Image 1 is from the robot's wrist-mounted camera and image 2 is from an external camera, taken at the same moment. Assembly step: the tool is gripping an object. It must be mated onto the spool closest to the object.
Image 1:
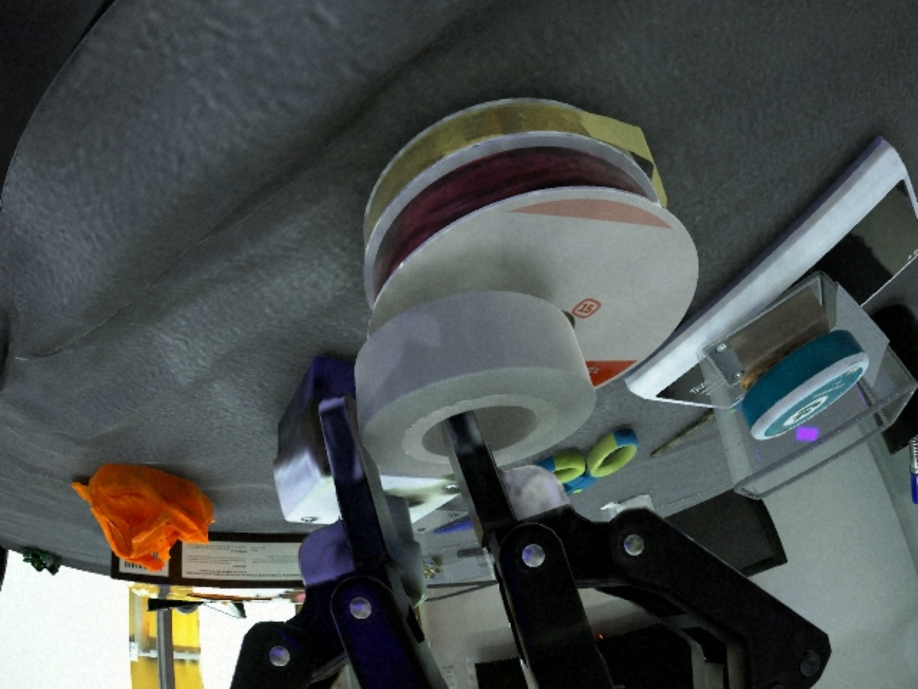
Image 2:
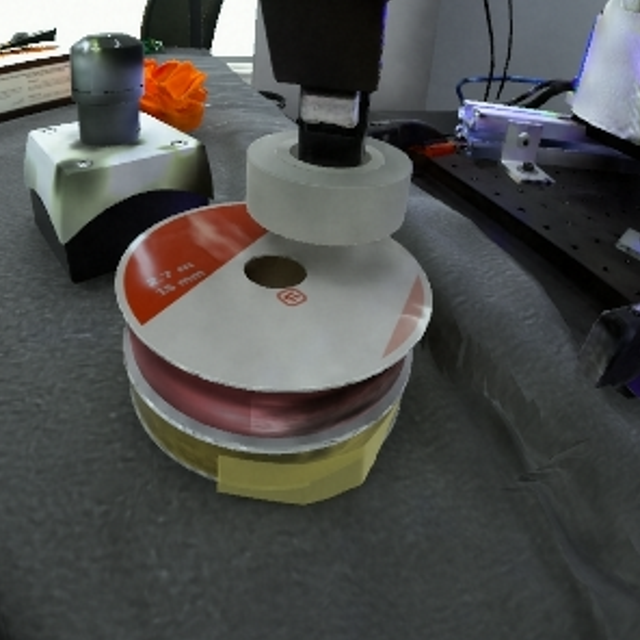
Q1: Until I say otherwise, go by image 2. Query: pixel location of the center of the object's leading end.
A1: (325, 205)

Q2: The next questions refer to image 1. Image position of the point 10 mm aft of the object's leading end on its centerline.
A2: (473, 398)

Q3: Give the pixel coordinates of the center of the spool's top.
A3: (543, 333)

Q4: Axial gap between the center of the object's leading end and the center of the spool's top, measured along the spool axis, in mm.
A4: 12.7 mm

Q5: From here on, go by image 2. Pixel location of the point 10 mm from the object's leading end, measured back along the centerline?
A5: (328, 178)

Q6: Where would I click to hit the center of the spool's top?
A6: (275, 269)

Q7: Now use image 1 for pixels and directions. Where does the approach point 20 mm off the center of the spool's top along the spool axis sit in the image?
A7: (563, 392)

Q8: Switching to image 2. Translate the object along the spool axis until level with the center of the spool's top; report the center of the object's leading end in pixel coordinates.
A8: (321, 237)

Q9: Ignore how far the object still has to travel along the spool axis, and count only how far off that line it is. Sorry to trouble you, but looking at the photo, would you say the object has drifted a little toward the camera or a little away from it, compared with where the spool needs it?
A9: away

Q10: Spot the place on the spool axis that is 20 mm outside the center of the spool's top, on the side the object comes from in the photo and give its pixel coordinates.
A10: (279, 212)

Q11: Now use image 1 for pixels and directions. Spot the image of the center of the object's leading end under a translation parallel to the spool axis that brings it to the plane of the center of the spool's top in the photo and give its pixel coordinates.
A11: (457, 323)

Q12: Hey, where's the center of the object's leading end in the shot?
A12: (466, 363)
